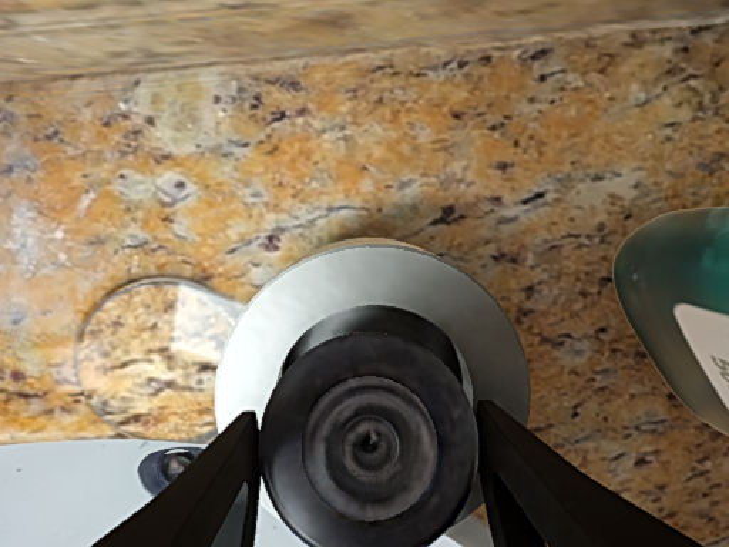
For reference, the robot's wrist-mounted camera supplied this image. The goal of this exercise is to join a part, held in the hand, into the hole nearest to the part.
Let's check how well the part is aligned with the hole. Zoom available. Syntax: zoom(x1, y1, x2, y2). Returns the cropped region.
zoom(50, 127, 470, 547)
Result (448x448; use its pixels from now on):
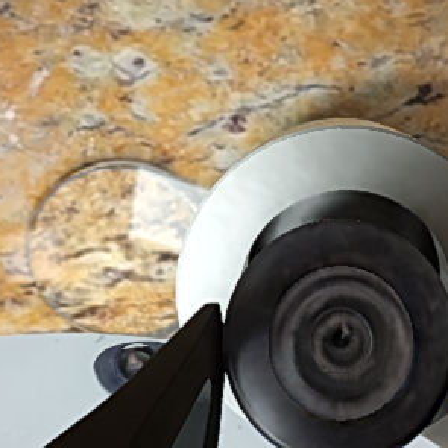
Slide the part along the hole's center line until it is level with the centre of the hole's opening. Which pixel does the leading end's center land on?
(338, 310)
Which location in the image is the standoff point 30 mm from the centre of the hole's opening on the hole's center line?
(353, 357)
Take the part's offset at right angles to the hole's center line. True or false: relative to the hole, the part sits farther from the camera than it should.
True
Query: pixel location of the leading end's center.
(339, 333)
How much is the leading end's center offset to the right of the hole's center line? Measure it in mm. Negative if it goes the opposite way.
-2
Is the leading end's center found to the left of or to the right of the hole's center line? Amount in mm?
2 mm left
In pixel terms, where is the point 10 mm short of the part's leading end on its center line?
(340, 337)
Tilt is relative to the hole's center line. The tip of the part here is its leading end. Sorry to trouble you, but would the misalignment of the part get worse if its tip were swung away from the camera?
Yes
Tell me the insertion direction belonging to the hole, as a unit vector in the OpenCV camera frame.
[-0.03, -0.12, 0.99]
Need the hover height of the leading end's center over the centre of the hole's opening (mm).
12
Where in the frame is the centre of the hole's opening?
(345, 294)
